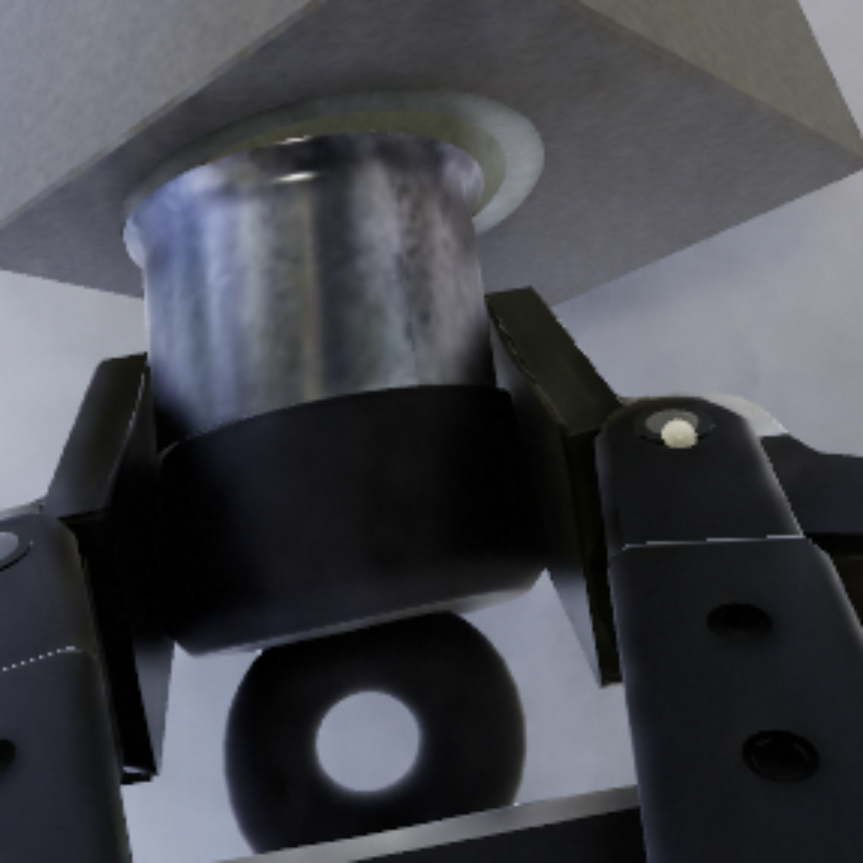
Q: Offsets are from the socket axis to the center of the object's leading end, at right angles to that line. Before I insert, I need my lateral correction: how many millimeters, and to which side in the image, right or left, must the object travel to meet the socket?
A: 3.6 mm, right

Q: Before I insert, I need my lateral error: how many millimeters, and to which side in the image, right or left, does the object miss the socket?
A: 3.6 mm, left

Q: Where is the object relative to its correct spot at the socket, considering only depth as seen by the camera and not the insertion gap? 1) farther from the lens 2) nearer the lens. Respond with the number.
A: 2

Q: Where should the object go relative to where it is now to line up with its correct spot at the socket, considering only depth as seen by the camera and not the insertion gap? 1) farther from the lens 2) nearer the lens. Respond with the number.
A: 1

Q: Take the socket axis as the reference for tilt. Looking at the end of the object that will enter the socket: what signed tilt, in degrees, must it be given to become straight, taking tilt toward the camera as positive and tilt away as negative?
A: -3.0°
